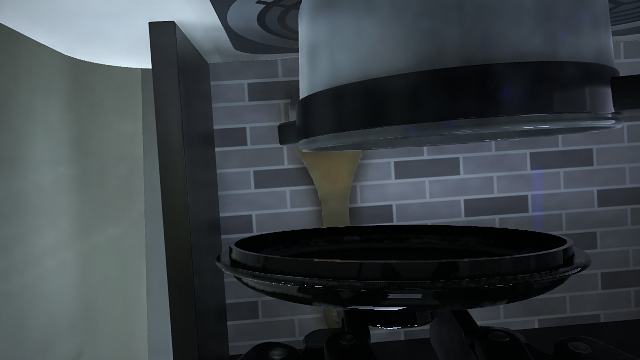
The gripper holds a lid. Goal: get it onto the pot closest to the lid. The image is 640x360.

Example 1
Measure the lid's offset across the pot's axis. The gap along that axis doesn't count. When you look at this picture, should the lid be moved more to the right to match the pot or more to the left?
right

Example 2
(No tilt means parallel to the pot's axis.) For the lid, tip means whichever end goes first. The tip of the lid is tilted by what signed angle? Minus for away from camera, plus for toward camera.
-4°

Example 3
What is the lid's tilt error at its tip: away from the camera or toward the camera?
The tip is off by 4° away from the camera.

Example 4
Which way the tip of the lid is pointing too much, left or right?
It points too much to the right.

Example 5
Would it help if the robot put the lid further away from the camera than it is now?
Yes

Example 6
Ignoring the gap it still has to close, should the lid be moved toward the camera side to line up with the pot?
No
